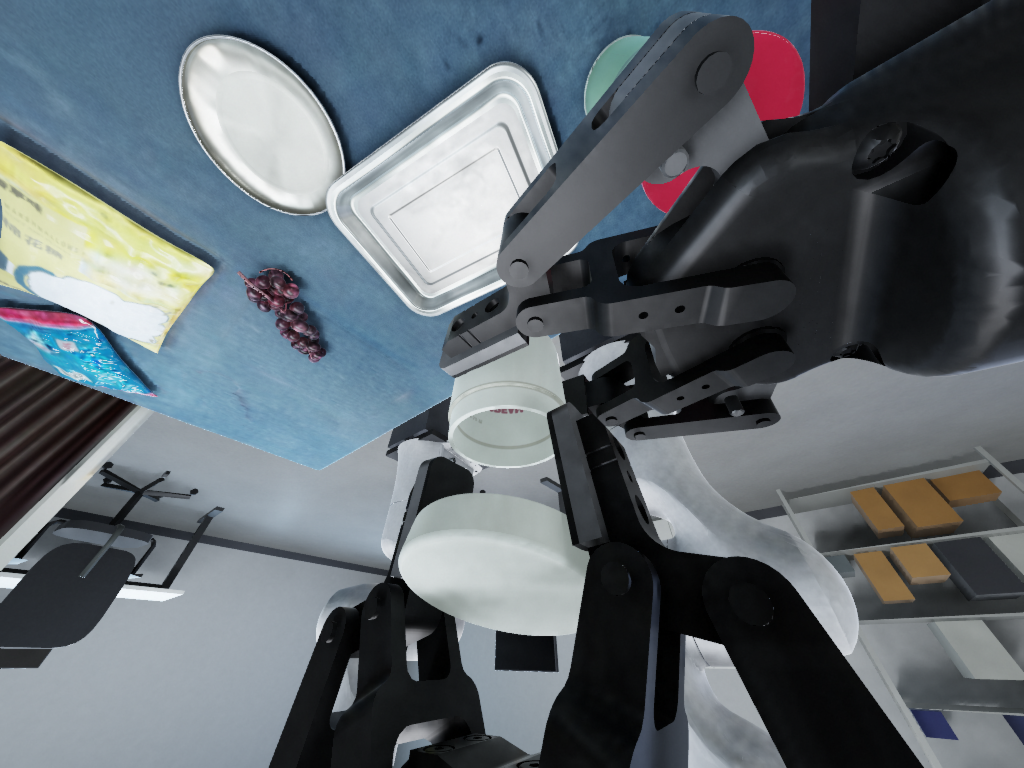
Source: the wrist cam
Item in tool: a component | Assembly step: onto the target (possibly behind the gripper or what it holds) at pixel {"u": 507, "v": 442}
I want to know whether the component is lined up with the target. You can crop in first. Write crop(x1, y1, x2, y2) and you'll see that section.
crop(300, 260, 660, 620)
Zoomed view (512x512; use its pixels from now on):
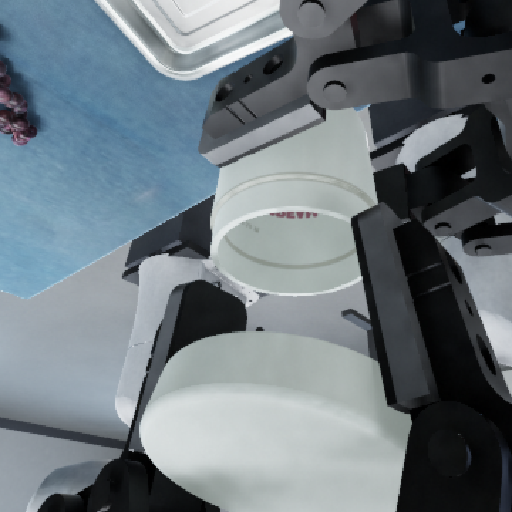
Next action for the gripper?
Tilt the component's back end 9 deg right and 13 deg away from the camera, pivoting on its leading end. Move the component 8.1 mm away from the camera. Then push it straight on.
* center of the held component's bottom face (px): (293, 416)
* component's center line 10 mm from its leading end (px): (283, 473)
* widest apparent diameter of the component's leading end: 279 px
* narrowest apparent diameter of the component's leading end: 138 px
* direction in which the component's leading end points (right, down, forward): [0.16, -0.57, 0.80]
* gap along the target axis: 39.8 mm
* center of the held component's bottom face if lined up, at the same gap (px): (293, 426)
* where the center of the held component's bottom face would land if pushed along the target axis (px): (296, 242)
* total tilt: 16 deg
